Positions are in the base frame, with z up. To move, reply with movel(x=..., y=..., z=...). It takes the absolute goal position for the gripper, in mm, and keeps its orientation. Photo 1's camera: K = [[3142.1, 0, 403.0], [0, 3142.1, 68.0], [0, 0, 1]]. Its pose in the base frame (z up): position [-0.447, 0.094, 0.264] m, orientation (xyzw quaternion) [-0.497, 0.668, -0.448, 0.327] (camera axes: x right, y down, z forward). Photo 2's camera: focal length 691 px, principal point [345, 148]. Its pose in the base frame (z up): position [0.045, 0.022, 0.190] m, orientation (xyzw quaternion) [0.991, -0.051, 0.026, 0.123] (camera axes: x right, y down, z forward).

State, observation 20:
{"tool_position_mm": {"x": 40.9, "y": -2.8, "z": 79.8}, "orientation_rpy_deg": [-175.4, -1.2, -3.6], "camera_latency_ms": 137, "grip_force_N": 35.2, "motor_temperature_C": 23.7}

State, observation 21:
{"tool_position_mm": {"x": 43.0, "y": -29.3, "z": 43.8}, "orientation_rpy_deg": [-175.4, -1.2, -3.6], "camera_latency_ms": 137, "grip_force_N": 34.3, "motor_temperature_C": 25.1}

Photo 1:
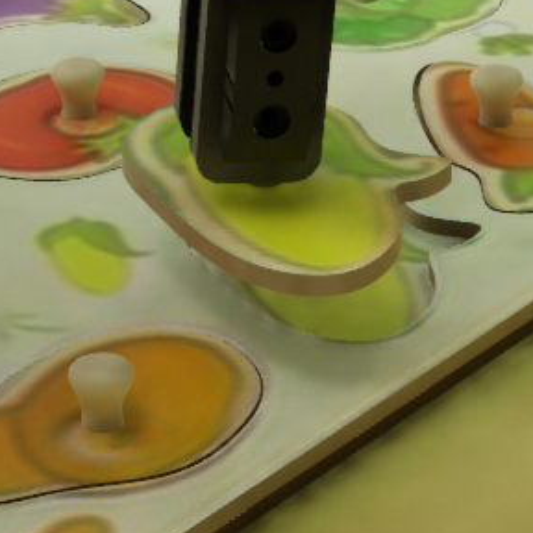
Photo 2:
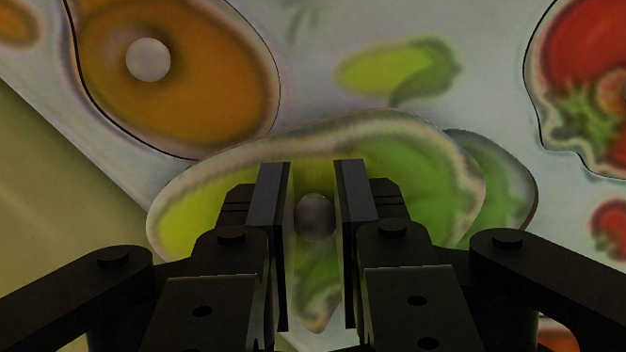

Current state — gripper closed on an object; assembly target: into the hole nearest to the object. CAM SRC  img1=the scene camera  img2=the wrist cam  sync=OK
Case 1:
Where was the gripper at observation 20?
{"x": 40.9, "y": -2.8, "z": 79.8}
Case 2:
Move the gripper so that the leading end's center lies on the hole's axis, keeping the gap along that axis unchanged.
movel(x=63.6, y=-41.7, z=43.8)
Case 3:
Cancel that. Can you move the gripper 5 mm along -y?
movel(x=43.0, y=-34.3, z=43.8)
